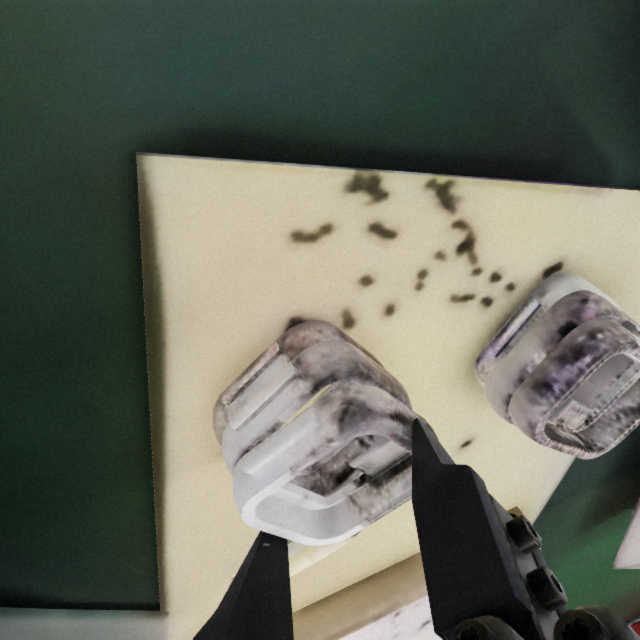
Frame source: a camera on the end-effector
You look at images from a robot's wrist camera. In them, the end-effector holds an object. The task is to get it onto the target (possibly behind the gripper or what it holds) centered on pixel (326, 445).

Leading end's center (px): (334, 454)
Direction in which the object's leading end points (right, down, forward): [-0.22, -0.63, 0.74]
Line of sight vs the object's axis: 57°
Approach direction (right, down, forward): [-0.32, -0.55, 0.77]
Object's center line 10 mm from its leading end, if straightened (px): (347, 484)
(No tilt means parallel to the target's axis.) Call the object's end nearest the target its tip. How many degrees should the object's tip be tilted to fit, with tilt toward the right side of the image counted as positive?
-7°
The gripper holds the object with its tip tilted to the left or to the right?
The tip is tilted to the right.
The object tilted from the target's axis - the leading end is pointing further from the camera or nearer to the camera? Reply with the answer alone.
Nearer
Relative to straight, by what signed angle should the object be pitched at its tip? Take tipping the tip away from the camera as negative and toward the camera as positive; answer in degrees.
-3°
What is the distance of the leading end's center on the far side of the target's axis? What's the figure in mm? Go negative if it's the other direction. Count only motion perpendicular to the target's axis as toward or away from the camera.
+0.4
